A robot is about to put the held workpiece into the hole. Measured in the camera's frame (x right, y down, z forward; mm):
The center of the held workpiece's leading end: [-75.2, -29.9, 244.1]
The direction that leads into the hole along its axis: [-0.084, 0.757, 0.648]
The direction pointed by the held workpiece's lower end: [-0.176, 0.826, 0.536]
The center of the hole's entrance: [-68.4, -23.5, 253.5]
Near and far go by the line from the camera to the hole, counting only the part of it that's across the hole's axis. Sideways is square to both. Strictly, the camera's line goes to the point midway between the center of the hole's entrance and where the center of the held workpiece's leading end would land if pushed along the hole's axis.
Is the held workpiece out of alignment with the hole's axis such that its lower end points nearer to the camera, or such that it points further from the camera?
nearer
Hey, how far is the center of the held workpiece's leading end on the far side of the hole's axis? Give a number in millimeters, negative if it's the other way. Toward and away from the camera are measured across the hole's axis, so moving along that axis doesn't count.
-0.8
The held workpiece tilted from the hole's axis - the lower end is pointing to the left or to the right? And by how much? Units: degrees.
left, 7 deg
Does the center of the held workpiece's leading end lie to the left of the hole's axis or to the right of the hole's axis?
left
